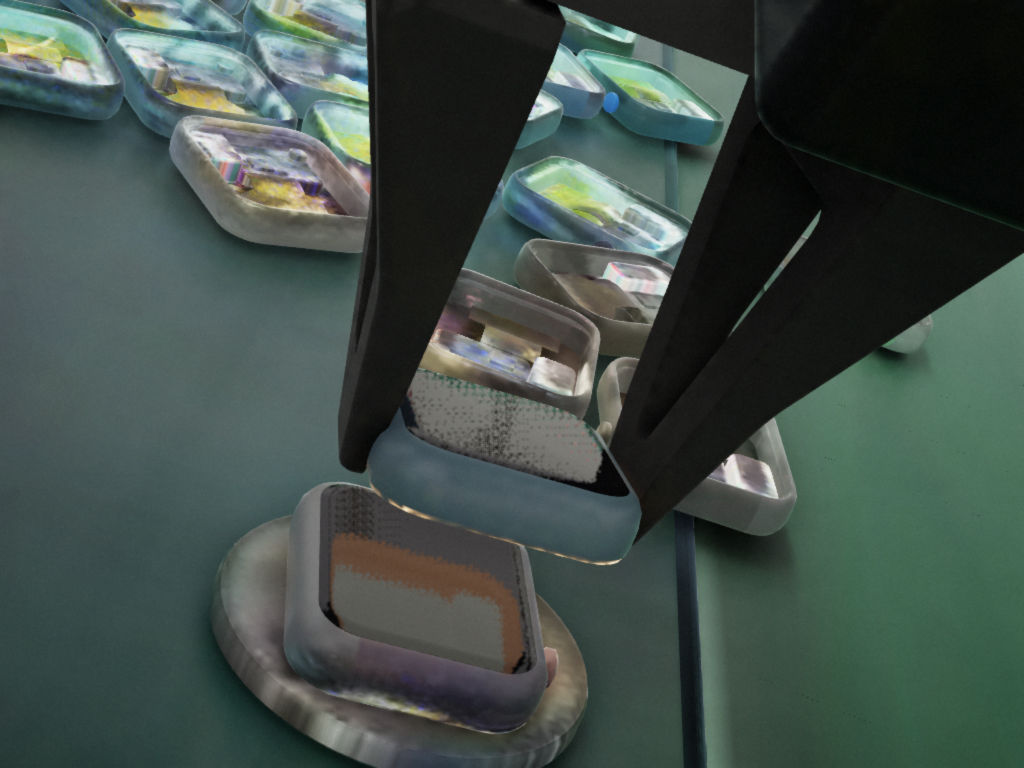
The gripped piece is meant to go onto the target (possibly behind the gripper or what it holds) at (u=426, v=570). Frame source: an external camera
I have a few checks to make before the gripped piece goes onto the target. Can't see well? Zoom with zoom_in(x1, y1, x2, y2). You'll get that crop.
zoom_in(200, 218, 750, 768)
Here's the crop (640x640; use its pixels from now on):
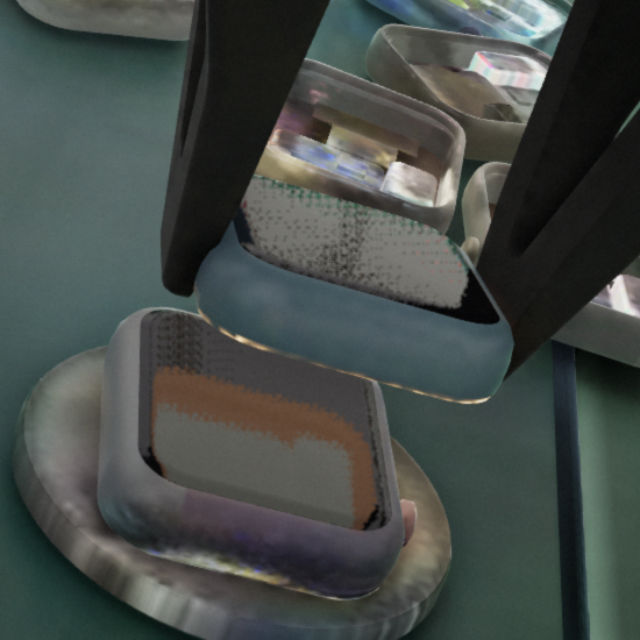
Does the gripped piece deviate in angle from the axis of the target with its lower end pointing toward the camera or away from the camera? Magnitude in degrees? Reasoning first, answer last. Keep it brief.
If it were straight, the gripped piece would be seen about 62° from end-on
It's seen about 74° from end-on
Its top leans 74 - 62 = 12° away from the camera, so its lower end points toward the camera
Answer: toward, 12°
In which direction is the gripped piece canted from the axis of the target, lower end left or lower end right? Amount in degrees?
right, 3°
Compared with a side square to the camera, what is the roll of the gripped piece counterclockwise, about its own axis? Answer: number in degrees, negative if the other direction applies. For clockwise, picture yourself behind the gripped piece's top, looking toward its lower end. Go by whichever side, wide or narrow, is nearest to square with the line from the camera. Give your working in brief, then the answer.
Across its lower end, its midline runs from (185, 271) to (471, 351)
Square to the camera, that would run from (187, 261) to (474, 362)
So it's rolled about 13° counterclockwise
Answer: 13
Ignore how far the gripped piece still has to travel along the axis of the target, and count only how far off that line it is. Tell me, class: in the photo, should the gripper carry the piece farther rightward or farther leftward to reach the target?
It should carry it farther leftward.
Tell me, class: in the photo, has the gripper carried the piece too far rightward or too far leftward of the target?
It has carried it too far rightward.
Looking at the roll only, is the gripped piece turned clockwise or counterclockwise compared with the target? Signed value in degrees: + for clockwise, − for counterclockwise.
1
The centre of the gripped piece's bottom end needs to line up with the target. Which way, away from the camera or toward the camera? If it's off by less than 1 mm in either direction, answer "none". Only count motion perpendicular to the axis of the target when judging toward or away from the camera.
toward
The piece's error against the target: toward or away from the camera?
Away
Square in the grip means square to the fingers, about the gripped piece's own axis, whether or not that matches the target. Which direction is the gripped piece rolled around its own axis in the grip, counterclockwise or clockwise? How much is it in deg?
clockwise, 1°
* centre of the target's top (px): (264, 410)
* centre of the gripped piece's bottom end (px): (330, 312)
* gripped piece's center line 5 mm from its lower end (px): (344, 274)
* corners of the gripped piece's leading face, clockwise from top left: (175, 218), (440, 293), (507, 419), (198, 334)
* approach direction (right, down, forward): [-0.35, 0.84, 0.42]
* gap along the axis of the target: 15.3 mm
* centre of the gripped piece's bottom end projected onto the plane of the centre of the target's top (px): (288, 413)
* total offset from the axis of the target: 3.3 mm
